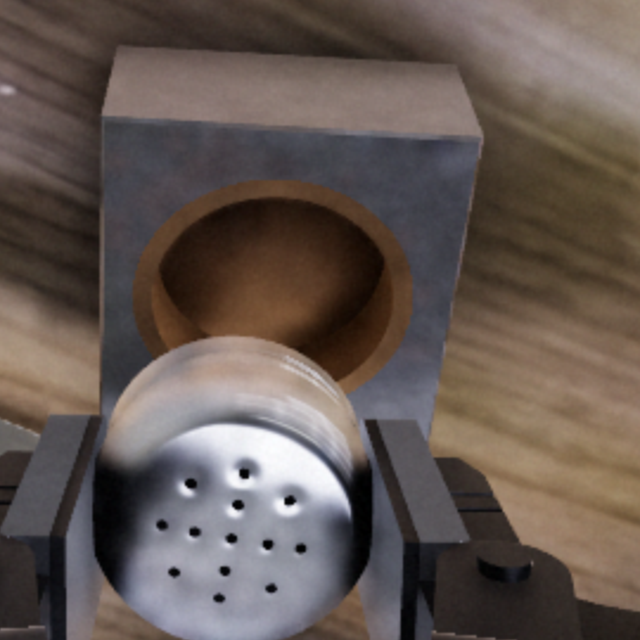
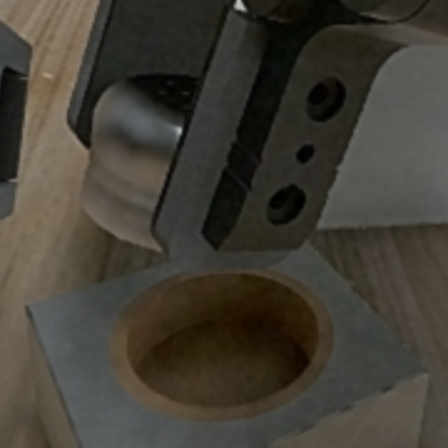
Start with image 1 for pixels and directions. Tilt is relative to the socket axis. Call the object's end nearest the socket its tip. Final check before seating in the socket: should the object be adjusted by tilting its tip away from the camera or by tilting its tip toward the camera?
It should be adjusted by tilting its tip 14.9° toward the camera.

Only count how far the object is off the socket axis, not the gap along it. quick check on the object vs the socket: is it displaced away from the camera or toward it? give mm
away from the camera, 6 mm

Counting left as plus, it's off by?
6 mm

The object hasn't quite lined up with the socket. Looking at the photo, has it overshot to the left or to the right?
It has overshot to the left.
